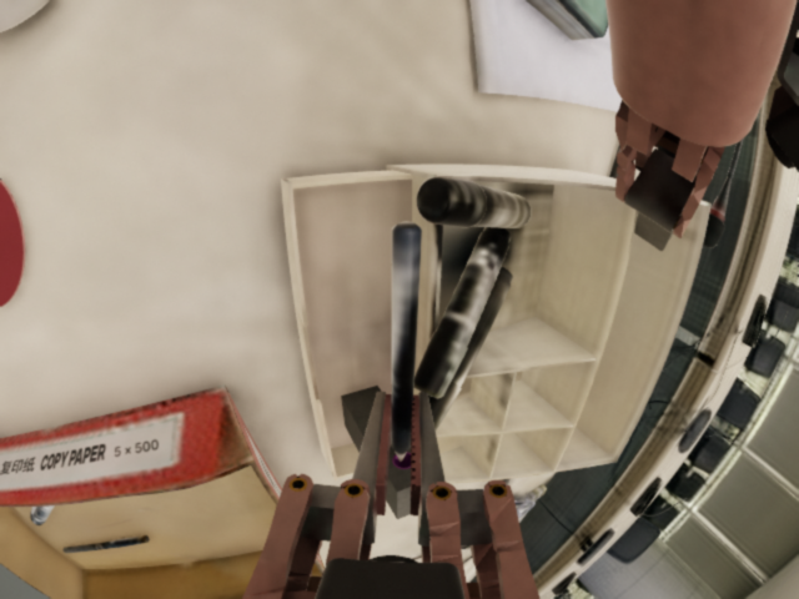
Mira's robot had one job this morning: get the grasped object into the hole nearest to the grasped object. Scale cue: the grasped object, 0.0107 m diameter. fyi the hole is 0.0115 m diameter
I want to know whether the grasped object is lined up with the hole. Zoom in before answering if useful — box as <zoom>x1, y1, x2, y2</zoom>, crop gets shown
<zoom>340, 380, 470, 510</zoom>
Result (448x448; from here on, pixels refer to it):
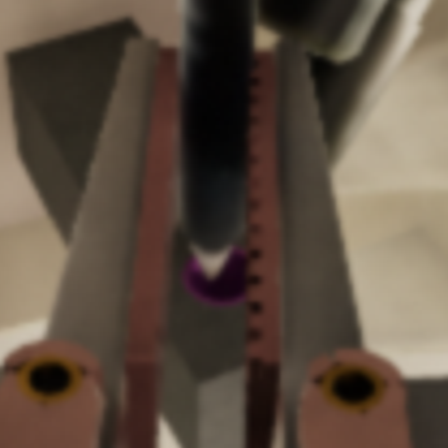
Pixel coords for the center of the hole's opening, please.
(222, 274)
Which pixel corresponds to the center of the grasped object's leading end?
(210, 276)
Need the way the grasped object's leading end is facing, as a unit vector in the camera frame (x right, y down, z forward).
[-0.01, 0.82, 0.57]
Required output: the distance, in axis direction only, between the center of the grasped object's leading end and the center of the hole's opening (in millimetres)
0
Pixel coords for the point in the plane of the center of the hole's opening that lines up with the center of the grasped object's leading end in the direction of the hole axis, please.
(210, 277)
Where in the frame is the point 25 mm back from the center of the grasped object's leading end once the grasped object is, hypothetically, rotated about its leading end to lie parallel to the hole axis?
(212, 178)
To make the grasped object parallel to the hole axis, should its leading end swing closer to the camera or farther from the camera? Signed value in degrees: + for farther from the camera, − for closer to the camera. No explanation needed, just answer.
-9
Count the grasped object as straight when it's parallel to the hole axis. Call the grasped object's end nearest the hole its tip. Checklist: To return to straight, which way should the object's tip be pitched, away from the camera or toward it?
The tip should be pitched 9° toward the camera.
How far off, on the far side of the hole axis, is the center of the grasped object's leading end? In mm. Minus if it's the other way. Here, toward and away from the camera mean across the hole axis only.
-1
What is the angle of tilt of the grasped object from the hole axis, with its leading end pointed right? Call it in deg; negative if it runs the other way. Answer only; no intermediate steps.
-1
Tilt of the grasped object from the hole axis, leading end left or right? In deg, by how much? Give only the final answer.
1° left
